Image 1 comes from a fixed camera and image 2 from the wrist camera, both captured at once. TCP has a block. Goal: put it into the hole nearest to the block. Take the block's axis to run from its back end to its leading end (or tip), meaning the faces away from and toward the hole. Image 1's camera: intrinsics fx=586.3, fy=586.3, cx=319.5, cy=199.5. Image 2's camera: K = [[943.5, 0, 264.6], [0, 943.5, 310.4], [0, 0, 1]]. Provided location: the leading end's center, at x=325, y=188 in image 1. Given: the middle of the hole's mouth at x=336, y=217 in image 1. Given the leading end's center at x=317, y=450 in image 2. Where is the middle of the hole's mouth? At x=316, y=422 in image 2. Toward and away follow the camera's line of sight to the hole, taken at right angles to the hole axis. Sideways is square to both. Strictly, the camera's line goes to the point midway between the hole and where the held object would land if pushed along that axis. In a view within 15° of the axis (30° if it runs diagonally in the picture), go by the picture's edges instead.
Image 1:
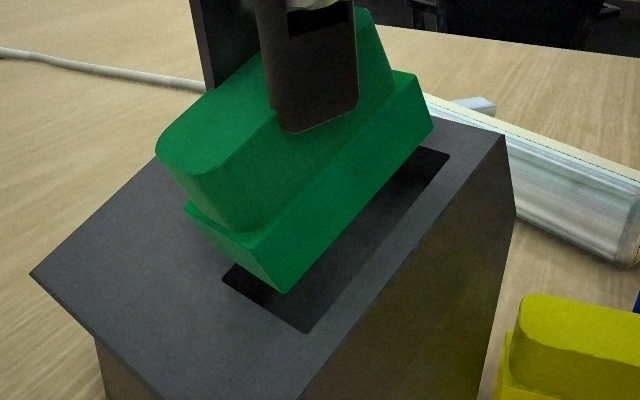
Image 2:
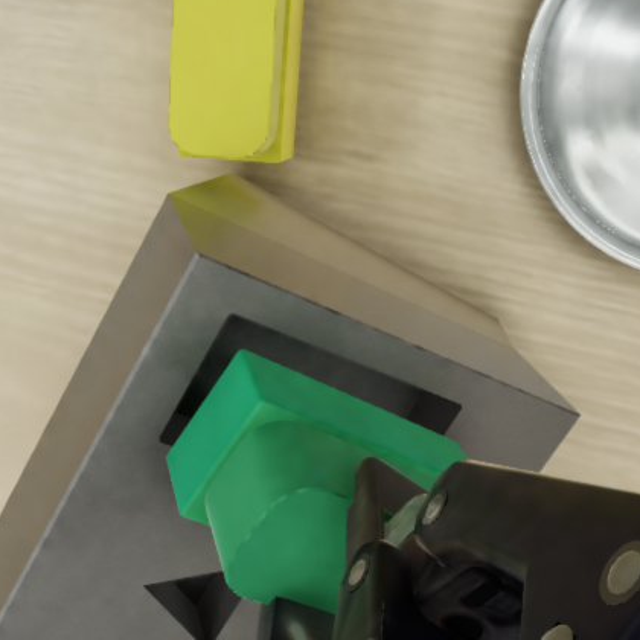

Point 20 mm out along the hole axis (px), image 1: x=313, y=169
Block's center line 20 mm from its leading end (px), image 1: x=295, y=136
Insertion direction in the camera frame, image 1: [0.33, 0.65, 0.69]
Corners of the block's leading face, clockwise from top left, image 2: x=240, y=347, x=459, y=442, x=382, y=536, x=163, y=458
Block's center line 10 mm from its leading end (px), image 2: x=331, y=478
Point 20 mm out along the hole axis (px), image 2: x=344, y=472
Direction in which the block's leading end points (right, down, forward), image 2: [-0.24, -0.50, 0.83]
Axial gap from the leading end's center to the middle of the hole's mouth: 9.6 mm
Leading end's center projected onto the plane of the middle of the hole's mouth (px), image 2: x=305, y=427
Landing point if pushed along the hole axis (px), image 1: x=335, y=210

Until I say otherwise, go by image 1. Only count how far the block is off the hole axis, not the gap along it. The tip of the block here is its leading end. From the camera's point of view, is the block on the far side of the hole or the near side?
The far side

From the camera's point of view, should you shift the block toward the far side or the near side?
The near side

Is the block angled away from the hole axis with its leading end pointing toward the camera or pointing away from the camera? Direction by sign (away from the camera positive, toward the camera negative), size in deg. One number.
-2

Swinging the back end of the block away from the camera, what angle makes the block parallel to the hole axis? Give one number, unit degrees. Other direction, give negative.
-2

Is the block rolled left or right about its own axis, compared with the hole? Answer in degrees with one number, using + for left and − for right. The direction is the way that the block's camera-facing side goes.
3

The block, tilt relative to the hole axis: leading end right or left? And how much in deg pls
Right, 3°

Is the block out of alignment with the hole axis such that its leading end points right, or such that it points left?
Right
